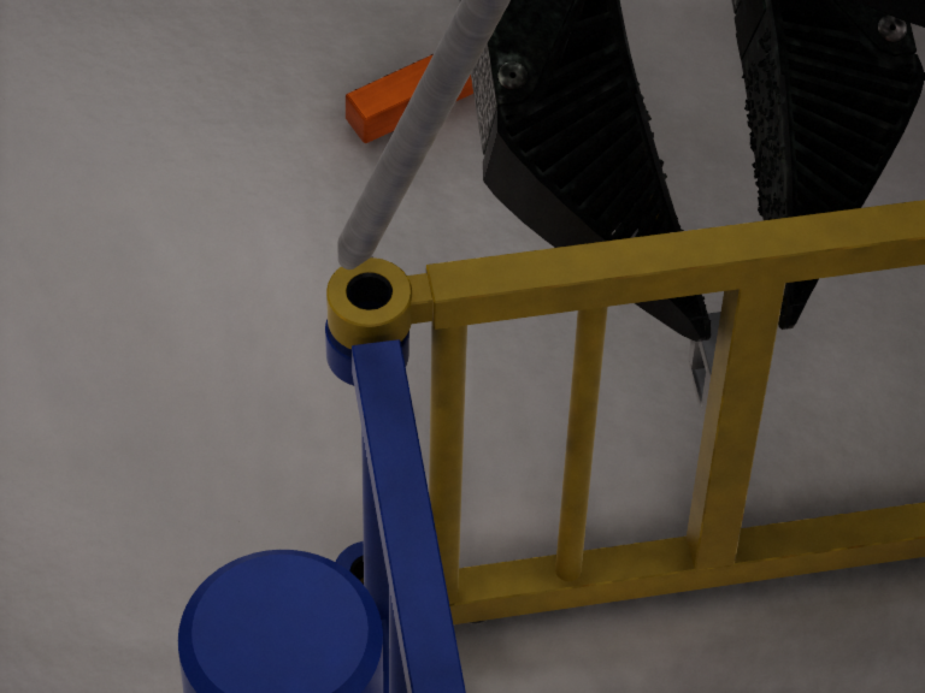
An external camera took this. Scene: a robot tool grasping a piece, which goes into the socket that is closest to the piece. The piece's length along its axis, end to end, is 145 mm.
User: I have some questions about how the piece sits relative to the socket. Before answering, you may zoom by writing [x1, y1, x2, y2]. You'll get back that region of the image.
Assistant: [200, 90, 480, 370]
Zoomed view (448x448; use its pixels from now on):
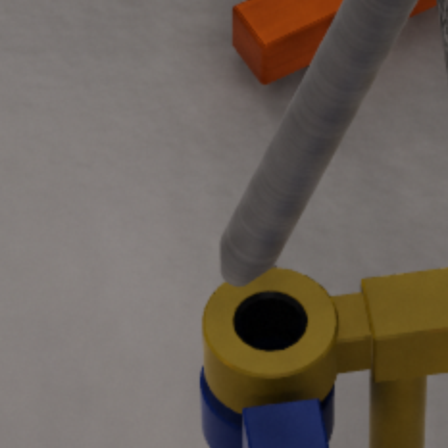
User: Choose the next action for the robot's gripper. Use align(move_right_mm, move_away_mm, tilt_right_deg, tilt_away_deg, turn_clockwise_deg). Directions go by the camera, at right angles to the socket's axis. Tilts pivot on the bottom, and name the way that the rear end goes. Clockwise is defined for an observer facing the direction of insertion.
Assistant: align(3.3, 2.2, -15, 7, 0)
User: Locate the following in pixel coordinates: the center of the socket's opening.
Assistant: (270, 320)
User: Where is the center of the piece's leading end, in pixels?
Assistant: (236, 271)
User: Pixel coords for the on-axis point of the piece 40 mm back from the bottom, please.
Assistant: (344, 68)
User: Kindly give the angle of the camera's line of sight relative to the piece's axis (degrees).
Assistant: 32°
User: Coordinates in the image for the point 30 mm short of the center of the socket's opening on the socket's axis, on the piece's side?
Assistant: (268, 140)
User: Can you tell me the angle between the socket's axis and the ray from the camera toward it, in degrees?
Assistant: 36°
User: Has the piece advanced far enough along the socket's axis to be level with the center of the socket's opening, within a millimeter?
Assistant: No
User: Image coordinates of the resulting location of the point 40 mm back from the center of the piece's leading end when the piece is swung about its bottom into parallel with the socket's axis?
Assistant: (231, 17)
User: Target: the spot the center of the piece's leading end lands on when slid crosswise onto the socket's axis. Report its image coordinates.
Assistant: (269, 253)
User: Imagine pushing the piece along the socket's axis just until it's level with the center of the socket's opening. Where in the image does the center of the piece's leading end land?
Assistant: (238, 338)
